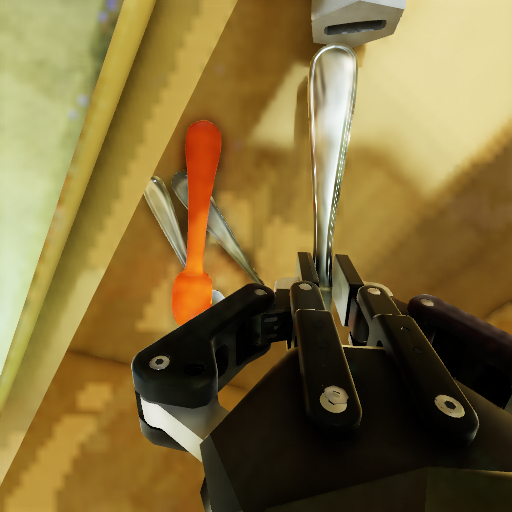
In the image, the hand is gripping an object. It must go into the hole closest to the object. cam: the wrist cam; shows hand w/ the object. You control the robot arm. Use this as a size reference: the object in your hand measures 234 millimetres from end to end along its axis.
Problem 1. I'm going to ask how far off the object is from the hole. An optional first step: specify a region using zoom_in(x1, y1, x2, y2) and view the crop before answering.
zoom_in(200, 0, 490, 290)
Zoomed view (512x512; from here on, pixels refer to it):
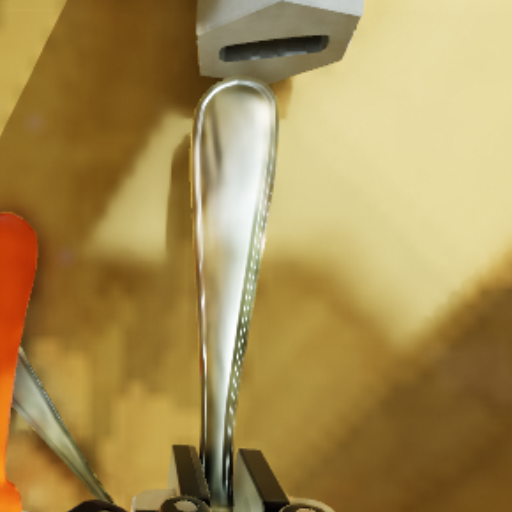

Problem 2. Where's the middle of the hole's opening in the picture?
(272, 48)

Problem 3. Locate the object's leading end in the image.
(237, 79)

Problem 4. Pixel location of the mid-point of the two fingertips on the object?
(212, 474)

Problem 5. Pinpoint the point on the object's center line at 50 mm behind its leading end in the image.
(226, 279)

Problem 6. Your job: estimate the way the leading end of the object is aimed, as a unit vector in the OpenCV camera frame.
[0.01, -0.98, -0.22]

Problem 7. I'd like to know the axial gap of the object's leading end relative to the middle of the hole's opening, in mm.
3.2 mm

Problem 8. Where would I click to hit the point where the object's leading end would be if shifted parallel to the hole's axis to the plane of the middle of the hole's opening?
(238, 66)

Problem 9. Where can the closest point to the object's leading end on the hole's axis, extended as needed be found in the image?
(272, 63)

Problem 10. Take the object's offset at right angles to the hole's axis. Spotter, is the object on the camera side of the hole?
No

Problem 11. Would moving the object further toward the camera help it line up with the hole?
Yes

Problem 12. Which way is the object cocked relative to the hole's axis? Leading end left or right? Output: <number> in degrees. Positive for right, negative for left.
1

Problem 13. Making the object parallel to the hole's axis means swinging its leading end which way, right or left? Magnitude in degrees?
left, 1°

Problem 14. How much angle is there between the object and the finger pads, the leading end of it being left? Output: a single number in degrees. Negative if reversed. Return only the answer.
2
